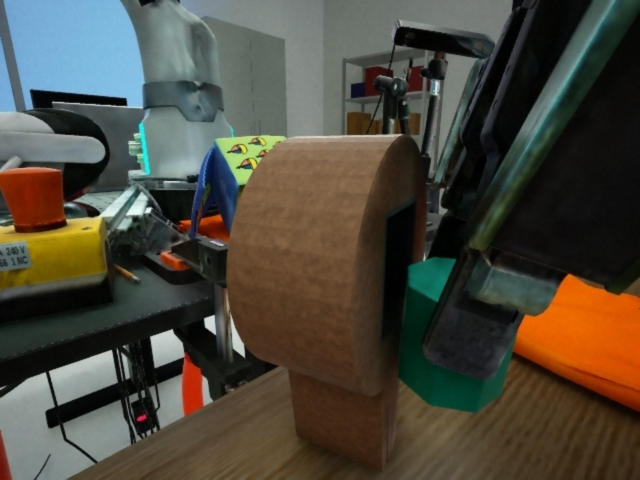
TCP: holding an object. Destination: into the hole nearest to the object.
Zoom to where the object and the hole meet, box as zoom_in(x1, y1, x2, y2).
zoom_in(170, 90, 560, 480)
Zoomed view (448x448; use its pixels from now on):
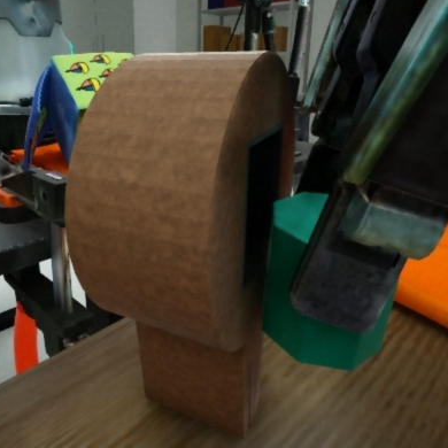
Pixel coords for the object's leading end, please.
[267, 266]
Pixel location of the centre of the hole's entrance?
[264, 201]
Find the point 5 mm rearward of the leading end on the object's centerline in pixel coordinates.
[282, 268]
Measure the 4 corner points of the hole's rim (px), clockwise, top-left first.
[249, 147], [282, 127], [275, 238], [243, 288]
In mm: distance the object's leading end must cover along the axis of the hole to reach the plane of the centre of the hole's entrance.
4.1 mm
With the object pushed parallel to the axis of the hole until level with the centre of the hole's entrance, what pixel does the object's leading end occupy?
[255, 264]
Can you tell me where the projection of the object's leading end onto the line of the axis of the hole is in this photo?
[276, 202]
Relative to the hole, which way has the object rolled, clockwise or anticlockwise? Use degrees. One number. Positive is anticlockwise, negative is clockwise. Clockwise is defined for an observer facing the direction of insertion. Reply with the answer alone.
+6.8
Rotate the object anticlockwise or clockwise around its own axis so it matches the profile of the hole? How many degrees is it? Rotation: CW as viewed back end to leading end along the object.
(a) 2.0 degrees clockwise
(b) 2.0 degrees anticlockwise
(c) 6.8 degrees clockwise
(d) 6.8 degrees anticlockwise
c
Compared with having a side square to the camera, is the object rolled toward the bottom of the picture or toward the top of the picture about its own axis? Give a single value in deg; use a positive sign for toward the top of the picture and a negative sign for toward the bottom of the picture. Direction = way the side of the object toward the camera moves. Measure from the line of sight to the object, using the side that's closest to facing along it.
-34.7
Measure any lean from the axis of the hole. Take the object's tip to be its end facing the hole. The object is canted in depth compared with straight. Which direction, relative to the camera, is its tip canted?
Toward the camera
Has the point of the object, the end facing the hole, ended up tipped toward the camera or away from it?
Toward the camera
